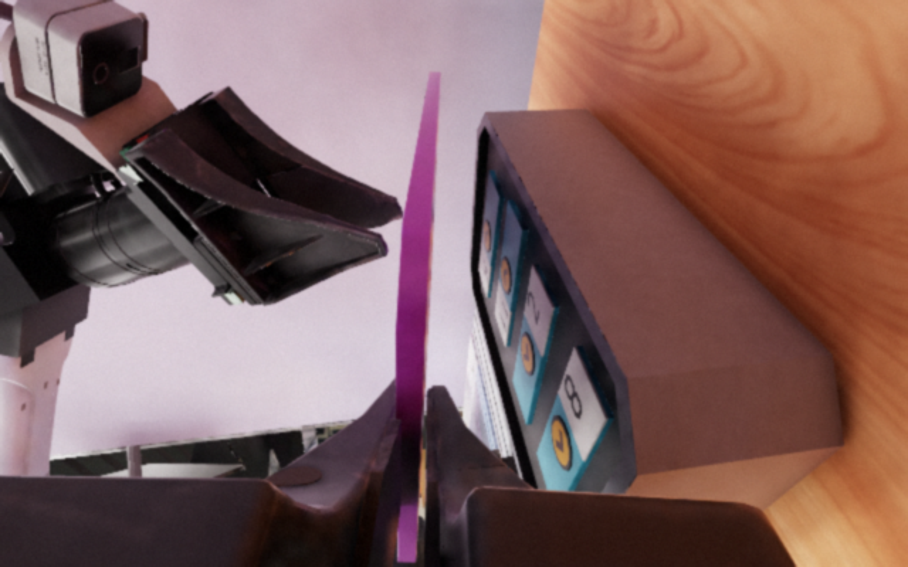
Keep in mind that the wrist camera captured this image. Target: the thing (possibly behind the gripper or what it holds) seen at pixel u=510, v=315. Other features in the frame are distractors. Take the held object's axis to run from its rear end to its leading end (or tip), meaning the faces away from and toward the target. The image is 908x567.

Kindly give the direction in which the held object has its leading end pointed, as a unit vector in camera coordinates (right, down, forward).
[1.00, 0.05, 0.05]
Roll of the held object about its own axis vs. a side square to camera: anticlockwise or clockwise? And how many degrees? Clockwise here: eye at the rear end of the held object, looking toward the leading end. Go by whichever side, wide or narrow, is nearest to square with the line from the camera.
33° clockwise
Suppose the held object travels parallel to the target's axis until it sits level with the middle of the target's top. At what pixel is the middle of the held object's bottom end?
(510, 260)
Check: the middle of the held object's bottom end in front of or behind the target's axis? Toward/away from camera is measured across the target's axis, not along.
In front
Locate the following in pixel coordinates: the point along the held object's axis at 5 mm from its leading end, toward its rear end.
(419, 265)
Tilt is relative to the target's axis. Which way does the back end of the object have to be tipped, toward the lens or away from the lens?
Toward the lens
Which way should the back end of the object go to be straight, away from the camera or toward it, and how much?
Toward the camera, 4 degrees.
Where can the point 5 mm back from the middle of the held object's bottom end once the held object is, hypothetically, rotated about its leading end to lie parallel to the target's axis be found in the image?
(420, 267)
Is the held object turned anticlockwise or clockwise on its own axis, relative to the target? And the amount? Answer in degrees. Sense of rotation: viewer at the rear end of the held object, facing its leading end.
7° anticlockwise
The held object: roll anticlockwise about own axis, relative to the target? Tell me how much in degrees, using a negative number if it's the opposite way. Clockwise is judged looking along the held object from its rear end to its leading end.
7
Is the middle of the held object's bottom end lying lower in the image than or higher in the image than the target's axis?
Higher
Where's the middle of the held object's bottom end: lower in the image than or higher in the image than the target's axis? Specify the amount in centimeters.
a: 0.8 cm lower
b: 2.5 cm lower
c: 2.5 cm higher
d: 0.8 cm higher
c
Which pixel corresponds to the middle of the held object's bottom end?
(431, 266)
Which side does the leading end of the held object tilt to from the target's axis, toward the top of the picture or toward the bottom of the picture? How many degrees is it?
8° down
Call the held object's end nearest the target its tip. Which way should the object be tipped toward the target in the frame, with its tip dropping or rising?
rising
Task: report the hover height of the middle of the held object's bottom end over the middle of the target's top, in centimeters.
3.6
